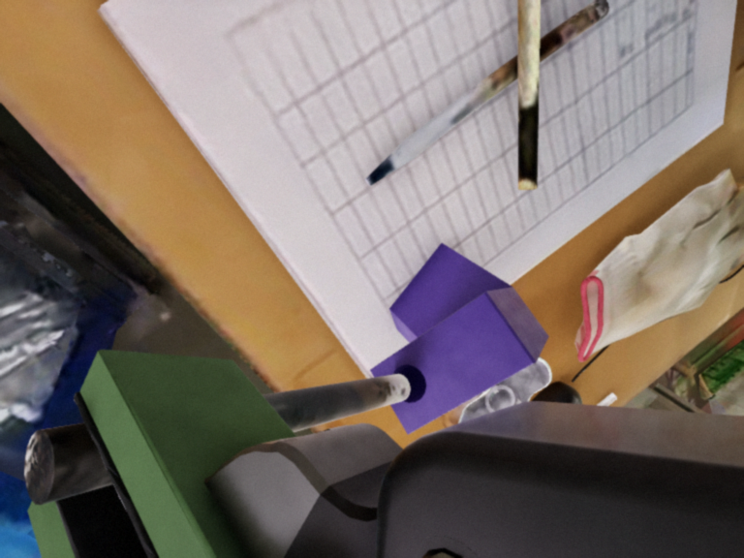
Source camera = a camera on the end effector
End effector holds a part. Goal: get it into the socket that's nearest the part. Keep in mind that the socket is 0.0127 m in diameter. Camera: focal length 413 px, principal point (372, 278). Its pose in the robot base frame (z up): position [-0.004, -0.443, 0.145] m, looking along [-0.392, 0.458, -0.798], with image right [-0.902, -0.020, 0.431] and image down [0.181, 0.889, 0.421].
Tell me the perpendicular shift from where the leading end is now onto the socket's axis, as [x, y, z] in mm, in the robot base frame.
[-1.6, -1.3, 1.4]
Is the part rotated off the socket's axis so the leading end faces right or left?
right
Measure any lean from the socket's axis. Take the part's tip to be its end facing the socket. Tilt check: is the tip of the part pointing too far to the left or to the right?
right
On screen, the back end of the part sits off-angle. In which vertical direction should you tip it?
Down
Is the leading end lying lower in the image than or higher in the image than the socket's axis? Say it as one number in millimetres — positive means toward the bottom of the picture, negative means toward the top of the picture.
0.8
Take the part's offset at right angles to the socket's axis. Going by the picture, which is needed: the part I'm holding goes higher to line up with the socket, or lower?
higher
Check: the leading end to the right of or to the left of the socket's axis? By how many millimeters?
2.3 mm left
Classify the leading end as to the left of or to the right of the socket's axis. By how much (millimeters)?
2.3 mm left
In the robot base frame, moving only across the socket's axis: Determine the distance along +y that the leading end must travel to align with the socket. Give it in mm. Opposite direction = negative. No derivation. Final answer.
-1.3
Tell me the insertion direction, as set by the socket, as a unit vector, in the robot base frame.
[-0.76, 0.39, -0.52]
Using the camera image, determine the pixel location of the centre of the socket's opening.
(408, 383)
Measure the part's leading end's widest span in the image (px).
28
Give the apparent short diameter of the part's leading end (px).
24
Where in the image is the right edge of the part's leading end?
(410, 389)
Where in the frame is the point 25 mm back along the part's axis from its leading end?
(358, 396)
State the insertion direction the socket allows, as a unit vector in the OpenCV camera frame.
[0.45, -0.01, 0.89]
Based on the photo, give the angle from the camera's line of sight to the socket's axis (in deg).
26
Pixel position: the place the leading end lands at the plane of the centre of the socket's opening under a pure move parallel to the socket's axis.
(401, 385)
